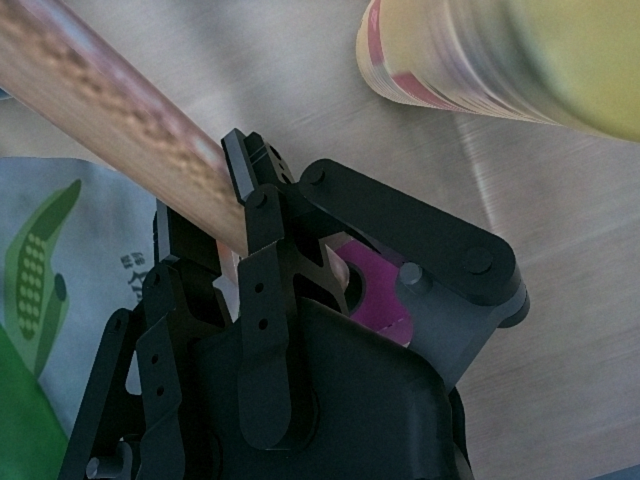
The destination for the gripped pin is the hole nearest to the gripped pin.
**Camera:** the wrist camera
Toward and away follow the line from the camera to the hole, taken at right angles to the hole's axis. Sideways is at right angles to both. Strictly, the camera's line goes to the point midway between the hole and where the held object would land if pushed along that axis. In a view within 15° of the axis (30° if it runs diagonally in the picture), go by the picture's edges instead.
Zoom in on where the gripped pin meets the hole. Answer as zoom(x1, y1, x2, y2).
zoom(170, 180, 380, 390)
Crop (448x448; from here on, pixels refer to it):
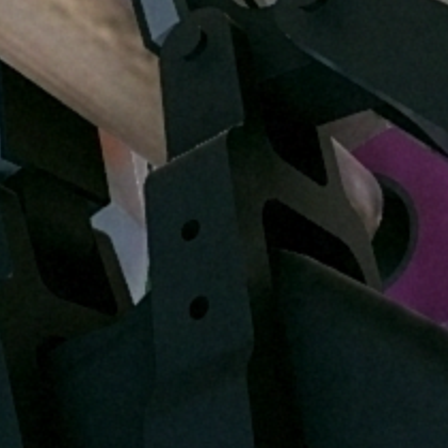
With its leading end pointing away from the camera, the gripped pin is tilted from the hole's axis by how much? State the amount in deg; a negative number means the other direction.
-10.1
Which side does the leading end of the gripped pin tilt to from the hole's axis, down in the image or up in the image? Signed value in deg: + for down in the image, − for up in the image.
0.7
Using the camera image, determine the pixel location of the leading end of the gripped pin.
(334, 220)
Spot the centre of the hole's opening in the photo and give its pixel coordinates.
(354, 235)
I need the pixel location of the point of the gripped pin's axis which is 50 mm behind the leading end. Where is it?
(192, 105)
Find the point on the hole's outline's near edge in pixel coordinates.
(396, 268)
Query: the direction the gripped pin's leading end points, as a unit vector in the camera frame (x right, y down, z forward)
[0.56, 0.52, 0.65]
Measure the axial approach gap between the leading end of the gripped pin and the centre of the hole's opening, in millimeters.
10 mm
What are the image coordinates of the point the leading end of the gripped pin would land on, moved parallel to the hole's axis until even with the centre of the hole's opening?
(352, 234)
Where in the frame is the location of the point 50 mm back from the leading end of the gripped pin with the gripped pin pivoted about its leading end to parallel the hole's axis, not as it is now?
(213, 125)
